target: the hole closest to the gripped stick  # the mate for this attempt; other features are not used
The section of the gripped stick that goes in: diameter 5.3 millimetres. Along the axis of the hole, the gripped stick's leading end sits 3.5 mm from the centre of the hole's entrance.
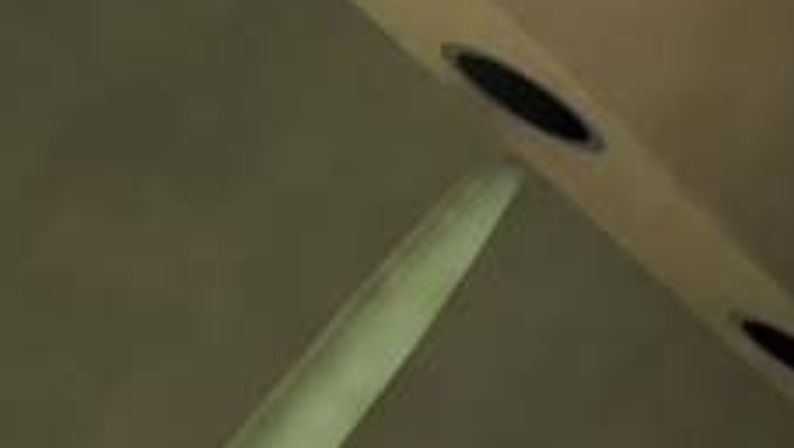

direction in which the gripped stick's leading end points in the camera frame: [0.55, -0.66, 0.51]
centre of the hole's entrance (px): (522, 98)
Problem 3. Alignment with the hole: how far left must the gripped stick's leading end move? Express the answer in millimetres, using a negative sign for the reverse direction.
+1.6
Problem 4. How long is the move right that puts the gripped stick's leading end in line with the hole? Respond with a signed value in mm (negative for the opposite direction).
-1.6
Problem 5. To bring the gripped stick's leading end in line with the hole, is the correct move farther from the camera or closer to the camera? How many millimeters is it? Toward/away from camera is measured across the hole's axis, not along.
2.0 mm closer
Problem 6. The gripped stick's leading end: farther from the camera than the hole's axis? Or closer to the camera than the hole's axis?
farther
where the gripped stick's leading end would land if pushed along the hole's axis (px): (539, 116)
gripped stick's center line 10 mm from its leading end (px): (428, 263)
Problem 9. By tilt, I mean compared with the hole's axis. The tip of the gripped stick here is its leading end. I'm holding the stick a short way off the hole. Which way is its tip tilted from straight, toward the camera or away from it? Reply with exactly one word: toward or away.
away
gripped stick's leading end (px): (512, 159)
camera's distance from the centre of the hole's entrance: 21.0 cm
